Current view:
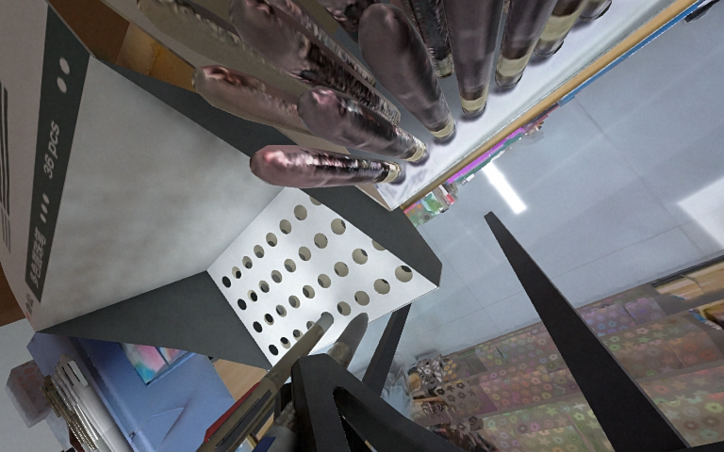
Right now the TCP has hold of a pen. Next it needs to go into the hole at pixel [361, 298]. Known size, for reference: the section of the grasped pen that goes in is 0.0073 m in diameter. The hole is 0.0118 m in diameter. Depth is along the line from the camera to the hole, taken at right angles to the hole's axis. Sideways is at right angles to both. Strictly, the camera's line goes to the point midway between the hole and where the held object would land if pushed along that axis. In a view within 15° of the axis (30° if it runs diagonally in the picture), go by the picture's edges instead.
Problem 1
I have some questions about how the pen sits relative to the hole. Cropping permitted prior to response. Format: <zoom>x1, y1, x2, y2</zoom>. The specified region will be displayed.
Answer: <zoom>320, 270, 420, 370</zoom>
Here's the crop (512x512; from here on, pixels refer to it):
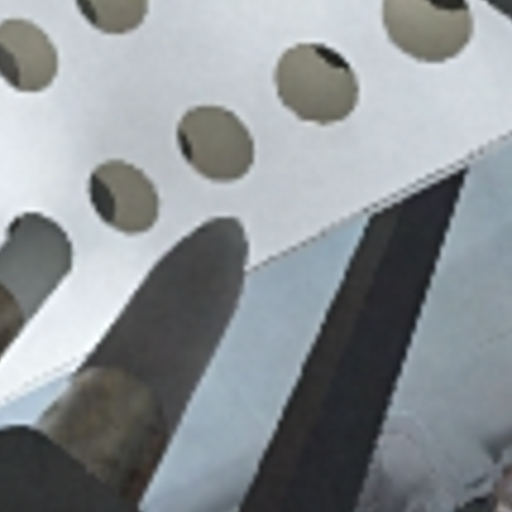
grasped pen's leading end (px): [233, 225]
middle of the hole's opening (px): [215, 143]
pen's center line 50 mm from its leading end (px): [109, 426]
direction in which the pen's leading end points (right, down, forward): [0.24, 0.00, 0.97]
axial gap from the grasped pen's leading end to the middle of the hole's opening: 11.6 mm
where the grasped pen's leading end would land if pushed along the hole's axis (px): [263, 179]

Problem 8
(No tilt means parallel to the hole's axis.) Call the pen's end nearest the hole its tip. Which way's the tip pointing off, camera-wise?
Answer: Away from the camera.

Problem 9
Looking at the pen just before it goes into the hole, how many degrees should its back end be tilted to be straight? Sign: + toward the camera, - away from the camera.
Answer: -15°
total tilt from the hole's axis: 15°
